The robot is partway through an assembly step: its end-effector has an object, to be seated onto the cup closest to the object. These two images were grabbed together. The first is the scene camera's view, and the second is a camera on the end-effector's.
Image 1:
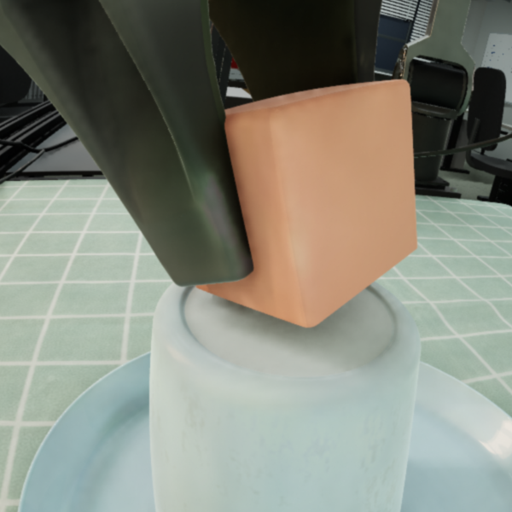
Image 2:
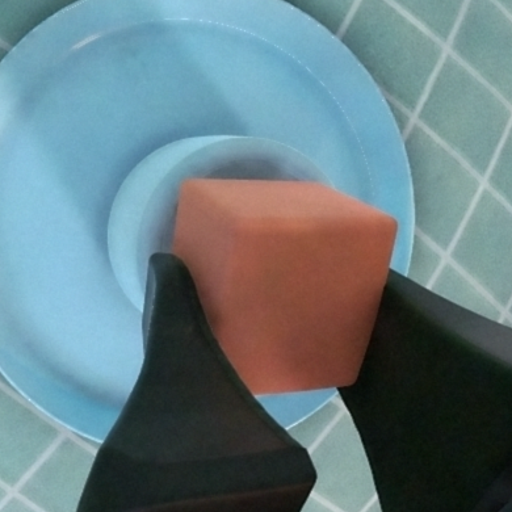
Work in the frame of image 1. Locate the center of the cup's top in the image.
x=289, y=309
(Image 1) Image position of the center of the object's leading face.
x=306, y=265
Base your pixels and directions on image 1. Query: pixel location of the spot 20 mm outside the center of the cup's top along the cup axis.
x=300, y=217
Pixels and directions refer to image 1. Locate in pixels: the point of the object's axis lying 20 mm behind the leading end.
x=290, y=168
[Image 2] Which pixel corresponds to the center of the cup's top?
x=250, y=252
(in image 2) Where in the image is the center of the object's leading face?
x=243, y=255
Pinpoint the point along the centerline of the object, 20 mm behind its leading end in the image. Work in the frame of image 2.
x=277, y=288
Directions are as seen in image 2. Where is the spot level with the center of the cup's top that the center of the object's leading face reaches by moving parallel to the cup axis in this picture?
x=235, y=251
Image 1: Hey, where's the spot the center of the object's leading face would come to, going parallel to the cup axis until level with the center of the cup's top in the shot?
x=301, y=304
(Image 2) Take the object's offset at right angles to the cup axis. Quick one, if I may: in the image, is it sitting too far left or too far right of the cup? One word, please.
left
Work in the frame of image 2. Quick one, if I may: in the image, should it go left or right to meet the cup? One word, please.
right
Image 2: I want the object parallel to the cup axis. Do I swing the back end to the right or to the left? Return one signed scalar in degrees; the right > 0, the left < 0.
-9
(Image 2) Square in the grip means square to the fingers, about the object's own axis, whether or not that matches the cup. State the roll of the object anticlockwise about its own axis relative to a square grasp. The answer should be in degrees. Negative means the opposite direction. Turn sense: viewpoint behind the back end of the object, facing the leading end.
-5
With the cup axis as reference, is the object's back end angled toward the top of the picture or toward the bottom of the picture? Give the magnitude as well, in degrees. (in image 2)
14° down
